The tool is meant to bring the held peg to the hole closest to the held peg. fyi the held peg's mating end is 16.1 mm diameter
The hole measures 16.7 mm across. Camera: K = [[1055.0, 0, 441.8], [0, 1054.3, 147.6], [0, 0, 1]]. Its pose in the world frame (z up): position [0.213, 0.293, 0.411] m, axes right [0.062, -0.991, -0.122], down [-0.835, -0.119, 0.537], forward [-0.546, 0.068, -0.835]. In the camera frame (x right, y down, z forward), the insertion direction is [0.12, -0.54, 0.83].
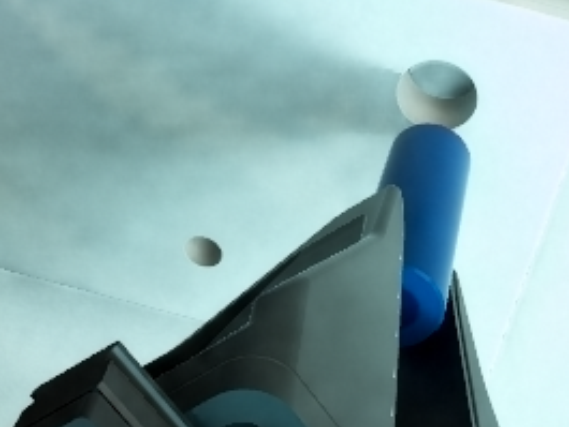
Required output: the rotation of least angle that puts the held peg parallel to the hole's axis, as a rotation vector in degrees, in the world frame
[0, -6, 0]
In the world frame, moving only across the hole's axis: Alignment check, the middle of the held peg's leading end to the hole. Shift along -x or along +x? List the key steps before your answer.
Move right ≈ -1.7 mm, along [-0.15, -0.99, 0.00]
Move to the far side ≈ -3.0 mm, along [-0.99, 0.15, 0.00]
x: -1.7 × -0.15 + -3.0 × -0.99 = 3.2 mm
So: +x
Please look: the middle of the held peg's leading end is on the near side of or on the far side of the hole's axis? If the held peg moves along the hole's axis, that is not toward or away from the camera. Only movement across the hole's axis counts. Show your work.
Leading end at [430, 159], hole at [436, 96]
Gap along the axis ≈ 18.9 mm
Pushed straight in, it lands at [442, 110]
Its miss has a component of 12.1 px to the far side
Scale that way ≈ 4.09 px/mm
Offset = 12.1 / 4.09 = 3.0 mm
So: Far side
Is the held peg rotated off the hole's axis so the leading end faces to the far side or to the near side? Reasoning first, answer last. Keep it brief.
If it were straight, the held peg would be seen about 34° from end-on
It's seen about 28° from end-on
Its rear end leans 34 - 28 = 6° to the near side, so its leading end points to the far side
So: Far side
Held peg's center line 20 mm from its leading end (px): [416, 210]
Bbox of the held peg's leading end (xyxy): [389, 122, 471, 195]
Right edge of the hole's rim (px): [476, 106]
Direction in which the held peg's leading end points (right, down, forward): [0.11, -0.45, 0.89]
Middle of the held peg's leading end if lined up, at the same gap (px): [424, 144]
